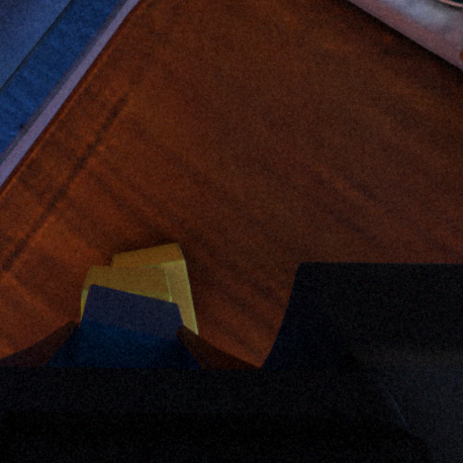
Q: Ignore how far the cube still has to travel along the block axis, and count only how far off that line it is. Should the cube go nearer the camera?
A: No

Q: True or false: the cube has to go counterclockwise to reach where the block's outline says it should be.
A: True.

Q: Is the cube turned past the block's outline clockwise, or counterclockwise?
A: clockwise

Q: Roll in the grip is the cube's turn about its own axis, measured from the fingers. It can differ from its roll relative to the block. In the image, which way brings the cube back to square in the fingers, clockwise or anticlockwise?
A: anticlockwise

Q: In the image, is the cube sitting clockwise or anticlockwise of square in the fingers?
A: clockwise
